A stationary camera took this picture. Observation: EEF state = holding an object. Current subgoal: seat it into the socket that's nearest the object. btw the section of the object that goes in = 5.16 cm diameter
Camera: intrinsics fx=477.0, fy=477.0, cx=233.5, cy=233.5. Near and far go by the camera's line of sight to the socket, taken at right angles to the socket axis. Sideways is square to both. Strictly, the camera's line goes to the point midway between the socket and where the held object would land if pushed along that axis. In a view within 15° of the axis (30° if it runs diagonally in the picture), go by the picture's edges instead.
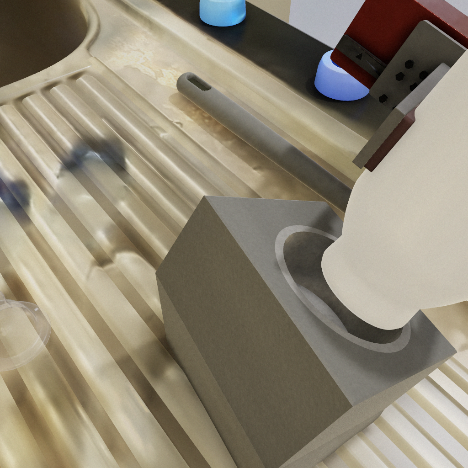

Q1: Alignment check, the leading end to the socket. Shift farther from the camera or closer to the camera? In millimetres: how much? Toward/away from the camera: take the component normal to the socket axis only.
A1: Farther, 6.8 mm

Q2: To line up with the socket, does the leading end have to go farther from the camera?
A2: Yes

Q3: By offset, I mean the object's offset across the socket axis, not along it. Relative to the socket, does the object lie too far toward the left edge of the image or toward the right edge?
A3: It lies too far toward the right edge.

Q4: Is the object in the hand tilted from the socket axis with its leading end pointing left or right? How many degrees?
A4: Left, 1°

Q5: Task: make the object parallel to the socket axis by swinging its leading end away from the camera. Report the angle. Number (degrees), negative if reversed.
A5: 0
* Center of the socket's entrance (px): (344, 282)
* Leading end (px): (361, 288)
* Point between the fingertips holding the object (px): (457, 201)
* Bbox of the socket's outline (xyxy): [283, 231, 402, 343]
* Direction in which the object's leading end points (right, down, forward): [-0.51, 0.69, 0.52]
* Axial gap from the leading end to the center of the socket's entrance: 6.5 mm
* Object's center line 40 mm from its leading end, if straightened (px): (442, 206)
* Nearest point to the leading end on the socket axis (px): (354, 271)
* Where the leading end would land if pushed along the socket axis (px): (350, 300)
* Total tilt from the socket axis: 1°
